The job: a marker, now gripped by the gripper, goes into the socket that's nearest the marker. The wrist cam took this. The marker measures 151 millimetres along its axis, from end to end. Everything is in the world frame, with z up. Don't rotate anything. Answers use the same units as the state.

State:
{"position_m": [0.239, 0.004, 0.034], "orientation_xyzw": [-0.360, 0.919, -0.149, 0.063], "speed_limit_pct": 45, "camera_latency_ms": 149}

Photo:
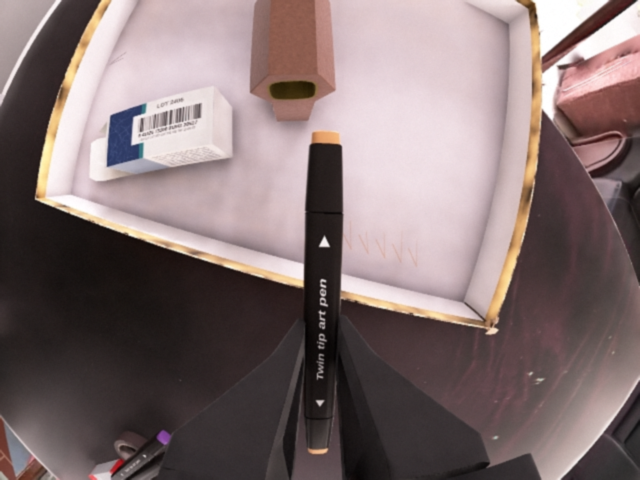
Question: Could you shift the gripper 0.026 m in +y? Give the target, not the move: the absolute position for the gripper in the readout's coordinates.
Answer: [0.239, 0.030, 0.034]
